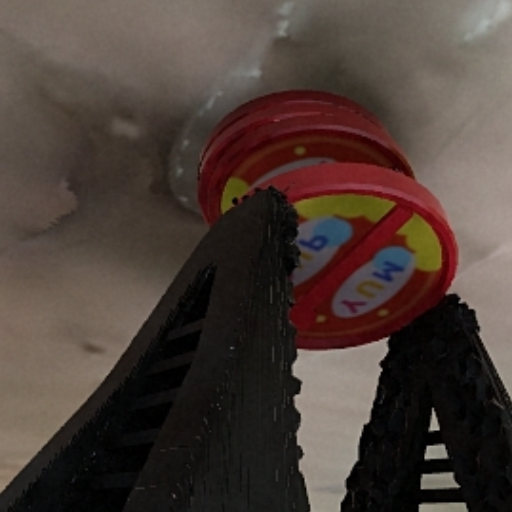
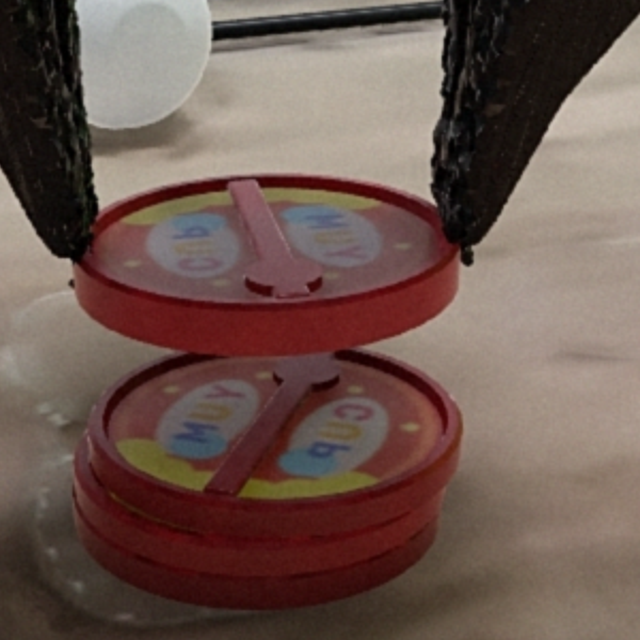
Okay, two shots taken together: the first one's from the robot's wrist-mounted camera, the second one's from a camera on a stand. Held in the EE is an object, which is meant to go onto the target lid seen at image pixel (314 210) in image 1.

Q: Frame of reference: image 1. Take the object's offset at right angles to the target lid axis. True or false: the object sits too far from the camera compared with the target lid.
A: False
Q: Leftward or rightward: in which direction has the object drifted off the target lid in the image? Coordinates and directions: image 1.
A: Rightward
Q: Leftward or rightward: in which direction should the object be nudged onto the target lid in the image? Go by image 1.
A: Leftward
